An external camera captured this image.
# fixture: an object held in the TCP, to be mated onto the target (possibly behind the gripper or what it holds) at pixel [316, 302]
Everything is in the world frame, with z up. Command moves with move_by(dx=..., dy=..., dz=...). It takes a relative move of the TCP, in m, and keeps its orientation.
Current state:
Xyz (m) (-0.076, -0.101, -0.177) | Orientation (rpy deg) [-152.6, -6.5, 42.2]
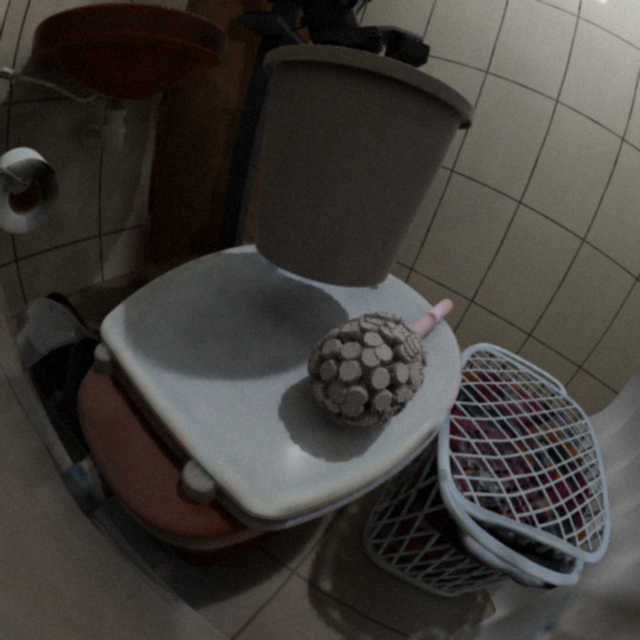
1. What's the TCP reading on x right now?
-0.076
